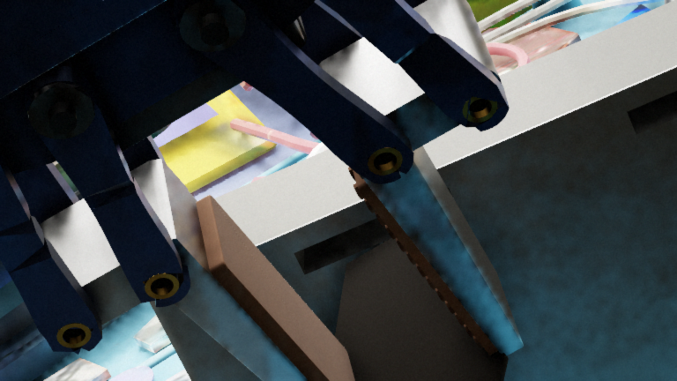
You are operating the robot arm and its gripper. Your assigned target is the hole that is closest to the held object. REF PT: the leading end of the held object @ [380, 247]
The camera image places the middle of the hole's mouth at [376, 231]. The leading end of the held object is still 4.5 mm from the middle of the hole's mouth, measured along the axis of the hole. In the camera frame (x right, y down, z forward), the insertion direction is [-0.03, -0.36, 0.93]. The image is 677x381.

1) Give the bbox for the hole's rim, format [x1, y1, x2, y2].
[293, 187, 458, 274]
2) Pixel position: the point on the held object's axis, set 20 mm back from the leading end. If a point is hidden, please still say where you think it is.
[402, 313]
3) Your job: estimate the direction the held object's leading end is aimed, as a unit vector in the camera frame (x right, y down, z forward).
[-0.20, -0.64, 0.74]
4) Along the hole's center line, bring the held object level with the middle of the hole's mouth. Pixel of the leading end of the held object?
[379, 238]
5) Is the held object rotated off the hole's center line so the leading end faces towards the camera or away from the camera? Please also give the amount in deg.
21 degrees towards
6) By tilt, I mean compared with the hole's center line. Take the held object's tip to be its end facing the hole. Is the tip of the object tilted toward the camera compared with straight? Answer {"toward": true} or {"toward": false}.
{"toward": true}
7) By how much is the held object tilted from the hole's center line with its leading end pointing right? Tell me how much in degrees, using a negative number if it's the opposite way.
-8
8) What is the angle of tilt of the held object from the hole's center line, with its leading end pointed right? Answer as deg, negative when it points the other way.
-8
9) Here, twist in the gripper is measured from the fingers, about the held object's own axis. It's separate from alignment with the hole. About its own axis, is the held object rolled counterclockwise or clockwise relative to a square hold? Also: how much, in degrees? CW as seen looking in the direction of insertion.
1 degree counterclockwise
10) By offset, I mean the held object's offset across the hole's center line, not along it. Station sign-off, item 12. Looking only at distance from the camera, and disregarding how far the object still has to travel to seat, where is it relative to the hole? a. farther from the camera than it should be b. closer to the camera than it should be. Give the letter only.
a
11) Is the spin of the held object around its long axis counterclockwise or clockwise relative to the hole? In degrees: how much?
9 degrees counterclockwise
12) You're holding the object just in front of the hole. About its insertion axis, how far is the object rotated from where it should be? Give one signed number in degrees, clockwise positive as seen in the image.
-9°
